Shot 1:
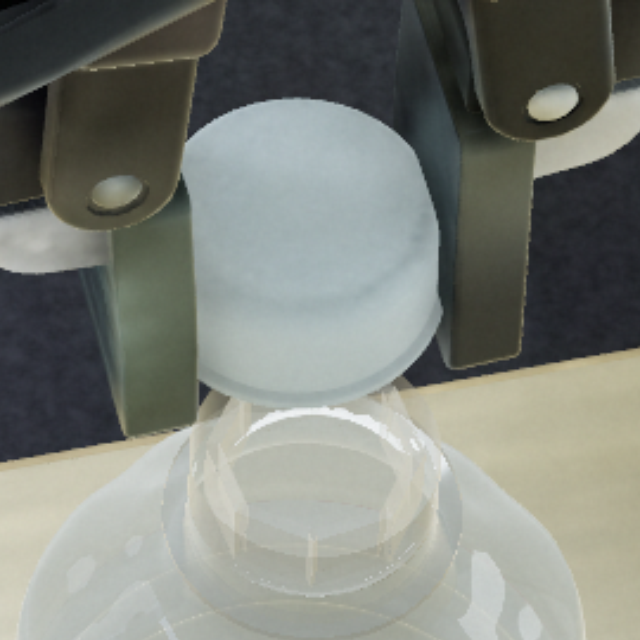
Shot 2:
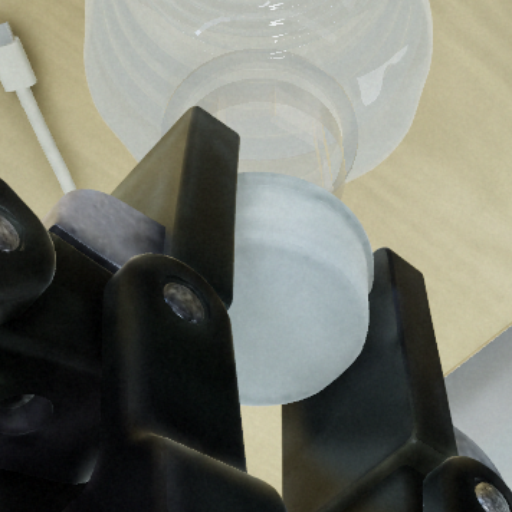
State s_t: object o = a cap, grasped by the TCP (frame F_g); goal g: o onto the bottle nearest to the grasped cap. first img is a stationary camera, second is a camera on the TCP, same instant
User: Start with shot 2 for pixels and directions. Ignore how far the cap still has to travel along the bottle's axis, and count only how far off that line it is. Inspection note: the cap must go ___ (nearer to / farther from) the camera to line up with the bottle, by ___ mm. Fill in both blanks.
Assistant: Farther from, 3.1 mm

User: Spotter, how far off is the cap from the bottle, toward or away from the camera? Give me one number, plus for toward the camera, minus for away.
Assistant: +3.1 mm

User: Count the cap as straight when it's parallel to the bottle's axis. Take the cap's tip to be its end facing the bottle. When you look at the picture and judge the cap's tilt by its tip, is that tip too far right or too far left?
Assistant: The tip is too far right.

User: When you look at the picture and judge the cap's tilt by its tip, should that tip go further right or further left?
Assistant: The tip should go further left.

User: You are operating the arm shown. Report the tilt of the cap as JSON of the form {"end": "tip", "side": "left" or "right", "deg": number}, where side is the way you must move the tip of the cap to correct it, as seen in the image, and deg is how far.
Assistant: {"end": "tip", "side": "left", "deg": 2}
